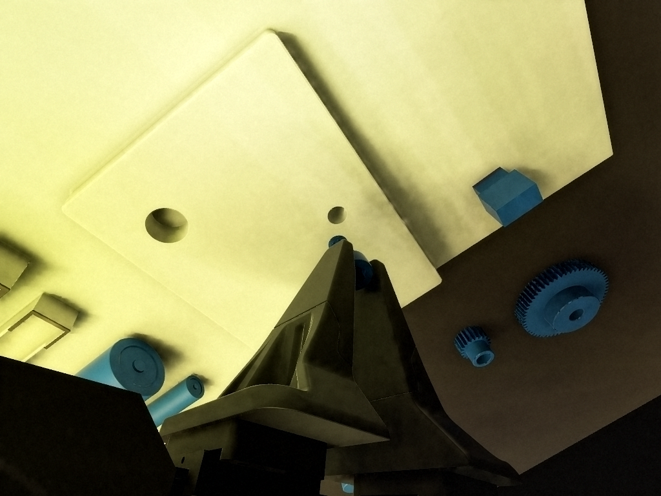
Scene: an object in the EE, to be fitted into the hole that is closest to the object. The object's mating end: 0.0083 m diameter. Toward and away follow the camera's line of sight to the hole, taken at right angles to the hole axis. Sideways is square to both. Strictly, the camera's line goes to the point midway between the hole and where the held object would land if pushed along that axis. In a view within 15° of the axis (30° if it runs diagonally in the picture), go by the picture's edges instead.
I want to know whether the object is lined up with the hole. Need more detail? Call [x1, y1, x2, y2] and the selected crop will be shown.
[280, 170, 380, 270]
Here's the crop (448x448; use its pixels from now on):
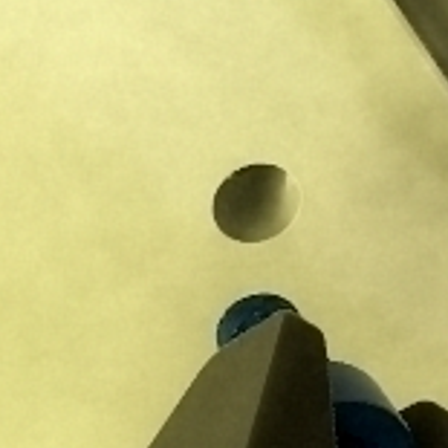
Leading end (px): (258, 330)
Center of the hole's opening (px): (257, 204)
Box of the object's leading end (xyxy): [215, 290, 300, 370]
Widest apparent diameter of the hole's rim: 89 px
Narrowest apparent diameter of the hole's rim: 75 px
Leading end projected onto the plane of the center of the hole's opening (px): (219, 237)
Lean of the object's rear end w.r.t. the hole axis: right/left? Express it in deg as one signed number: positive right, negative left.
3.8
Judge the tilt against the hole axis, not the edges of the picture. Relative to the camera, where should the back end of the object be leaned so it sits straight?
Away from the camera
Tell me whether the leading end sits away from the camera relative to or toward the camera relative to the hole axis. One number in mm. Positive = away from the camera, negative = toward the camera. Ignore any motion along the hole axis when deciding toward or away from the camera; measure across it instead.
1.8
